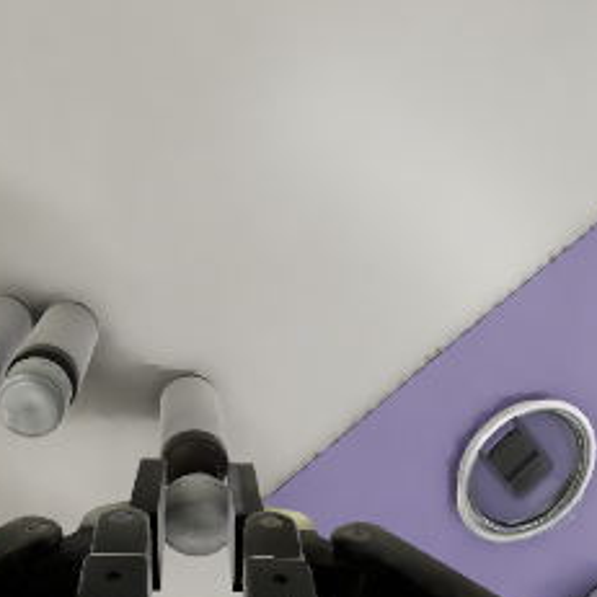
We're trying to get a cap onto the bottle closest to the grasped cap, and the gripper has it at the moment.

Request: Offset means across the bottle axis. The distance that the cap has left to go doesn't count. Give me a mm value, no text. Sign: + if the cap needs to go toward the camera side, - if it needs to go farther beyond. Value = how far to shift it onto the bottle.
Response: -1.9
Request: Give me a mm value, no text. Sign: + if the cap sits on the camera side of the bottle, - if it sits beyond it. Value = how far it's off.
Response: 1.9
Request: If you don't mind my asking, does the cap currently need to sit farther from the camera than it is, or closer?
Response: farther
